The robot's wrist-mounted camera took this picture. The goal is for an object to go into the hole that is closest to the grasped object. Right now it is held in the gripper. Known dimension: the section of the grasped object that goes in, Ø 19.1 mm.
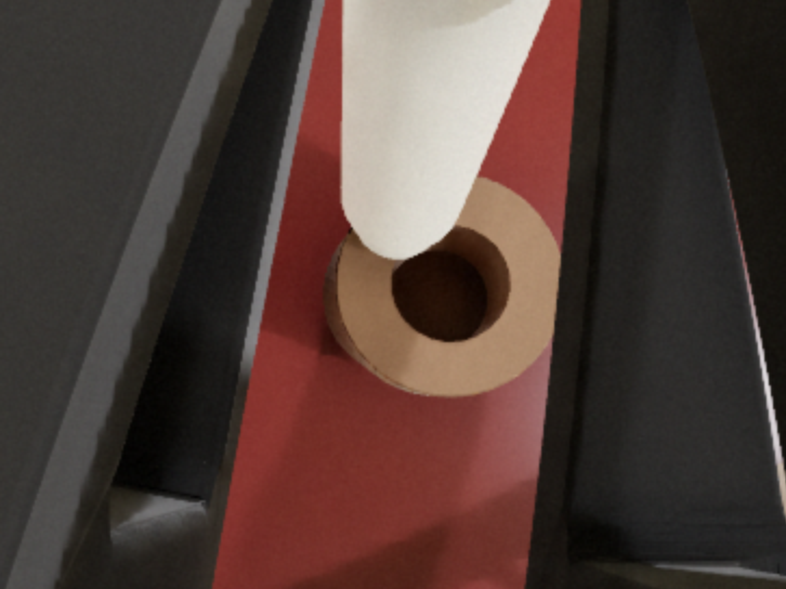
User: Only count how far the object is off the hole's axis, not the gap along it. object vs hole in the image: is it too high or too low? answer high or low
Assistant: high

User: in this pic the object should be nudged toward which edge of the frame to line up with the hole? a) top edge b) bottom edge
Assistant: b

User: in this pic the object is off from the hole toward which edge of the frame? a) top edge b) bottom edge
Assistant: a

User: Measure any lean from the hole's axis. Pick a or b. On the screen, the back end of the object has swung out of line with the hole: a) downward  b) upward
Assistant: b

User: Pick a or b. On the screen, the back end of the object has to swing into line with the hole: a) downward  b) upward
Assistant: a

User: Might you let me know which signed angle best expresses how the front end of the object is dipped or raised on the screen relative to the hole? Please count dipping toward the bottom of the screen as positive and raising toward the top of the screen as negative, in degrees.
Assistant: +5.8°

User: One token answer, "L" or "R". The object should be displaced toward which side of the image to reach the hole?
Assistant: R

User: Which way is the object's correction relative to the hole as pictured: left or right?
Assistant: Right

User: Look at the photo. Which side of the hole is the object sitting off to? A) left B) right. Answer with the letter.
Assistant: A
